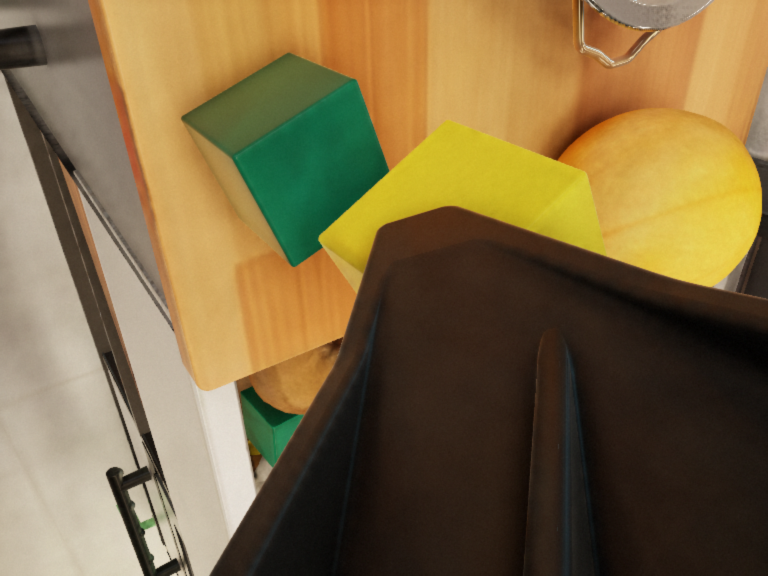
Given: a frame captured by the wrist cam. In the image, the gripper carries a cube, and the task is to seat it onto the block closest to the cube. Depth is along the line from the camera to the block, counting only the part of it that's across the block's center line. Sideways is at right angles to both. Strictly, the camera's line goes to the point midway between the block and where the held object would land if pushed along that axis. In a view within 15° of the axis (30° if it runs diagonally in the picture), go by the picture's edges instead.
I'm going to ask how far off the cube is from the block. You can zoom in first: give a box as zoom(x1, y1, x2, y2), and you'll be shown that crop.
zoom(110, 0, 550, 440)
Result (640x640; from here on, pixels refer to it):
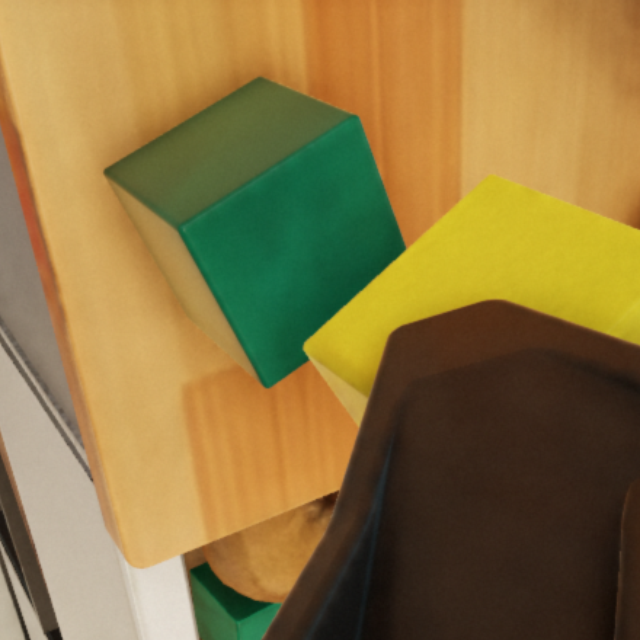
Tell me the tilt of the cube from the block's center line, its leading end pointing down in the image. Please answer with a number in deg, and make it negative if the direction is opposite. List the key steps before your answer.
Leading end at (444, 342)
10 mm back along its center line: (499, 375)
If it were straight, that would be at (496, 376)
The difference has a component of 1.7 px up in the image
At about 8.88 px/mm, that's 1.7 / 8.88 = 0.2 mm
Its back end leans asin(0.2 / 10) = 1° that way, so its leading end points down in the image
Final answer: 1
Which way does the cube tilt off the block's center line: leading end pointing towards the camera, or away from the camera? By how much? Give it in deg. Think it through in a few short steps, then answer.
If it were straight, the cube would be seen about 45° from end-on
It's seen about 46° from end-on
Its back end leans 46 - 45 = 1° away from the camera, so its leading end points towards the camera
Final answer: Towards, 1°
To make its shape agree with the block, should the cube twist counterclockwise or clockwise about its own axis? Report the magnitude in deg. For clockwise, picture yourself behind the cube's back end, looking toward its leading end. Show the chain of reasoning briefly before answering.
Across its leading end, its midline runs from (356, 426) to (529, 262)
Matched to the block, that would run from (349, 413) to (533, 276)
So it's rolled about 9° counterclockwise
Final answer: Clockwise, 9°
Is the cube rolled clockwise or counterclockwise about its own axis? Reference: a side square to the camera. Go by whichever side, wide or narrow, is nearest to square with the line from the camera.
Clockwise
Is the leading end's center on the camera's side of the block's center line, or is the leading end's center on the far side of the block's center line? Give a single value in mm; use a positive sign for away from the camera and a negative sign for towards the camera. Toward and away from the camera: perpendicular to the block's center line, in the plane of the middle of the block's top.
3.1
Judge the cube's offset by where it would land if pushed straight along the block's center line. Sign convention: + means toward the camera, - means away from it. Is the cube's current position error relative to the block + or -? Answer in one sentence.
The error is -.
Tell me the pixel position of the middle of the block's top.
(312, 259)
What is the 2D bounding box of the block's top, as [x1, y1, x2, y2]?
[177, 112, 422, 393]
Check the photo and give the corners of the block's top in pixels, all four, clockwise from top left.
(177, 226), (362, 112), (422, 286), (266, 393)
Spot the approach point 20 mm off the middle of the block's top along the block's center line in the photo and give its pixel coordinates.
(391, 310)
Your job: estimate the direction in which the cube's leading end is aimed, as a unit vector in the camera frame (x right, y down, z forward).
[-0.58, -0.43, 0.69]
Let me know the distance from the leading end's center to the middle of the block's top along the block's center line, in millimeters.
27.8 mm
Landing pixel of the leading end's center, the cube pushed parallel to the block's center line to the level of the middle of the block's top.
(328, 267)
